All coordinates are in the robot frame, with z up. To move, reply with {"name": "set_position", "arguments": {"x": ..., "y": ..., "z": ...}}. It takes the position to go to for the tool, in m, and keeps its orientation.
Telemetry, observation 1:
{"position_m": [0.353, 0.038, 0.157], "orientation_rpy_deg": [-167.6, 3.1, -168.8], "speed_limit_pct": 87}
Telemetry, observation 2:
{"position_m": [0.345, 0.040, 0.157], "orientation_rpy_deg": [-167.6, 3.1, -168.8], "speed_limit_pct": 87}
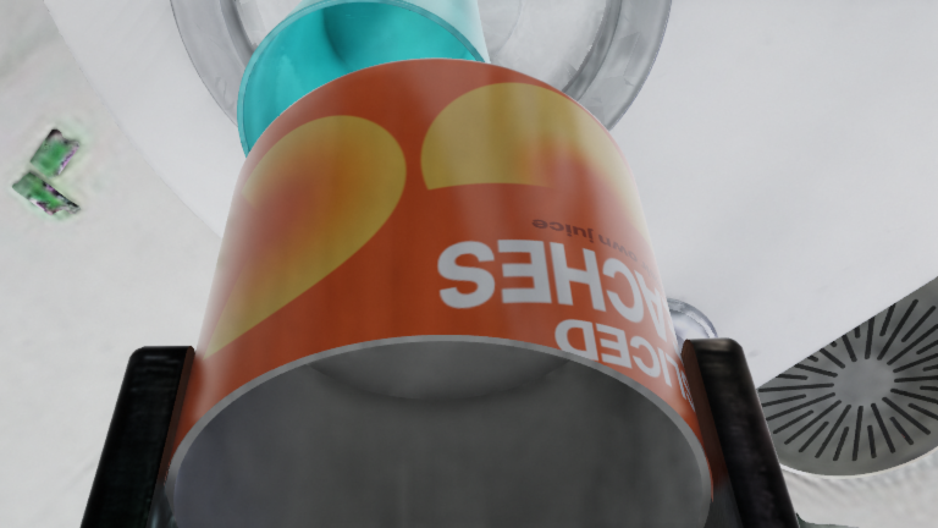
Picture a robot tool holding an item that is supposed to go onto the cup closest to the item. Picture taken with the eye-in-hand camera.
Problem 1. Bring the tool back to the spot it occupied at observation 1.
{"name": "set_position", "arguments": {"x": 0.353, "y": 0.038, "z": 0.157}}

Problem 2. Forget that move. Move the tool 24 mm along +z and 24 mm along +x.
{"name": "set_position", "arguments": {"x": 0.369, "y": 0.040, "z": 0.181}}
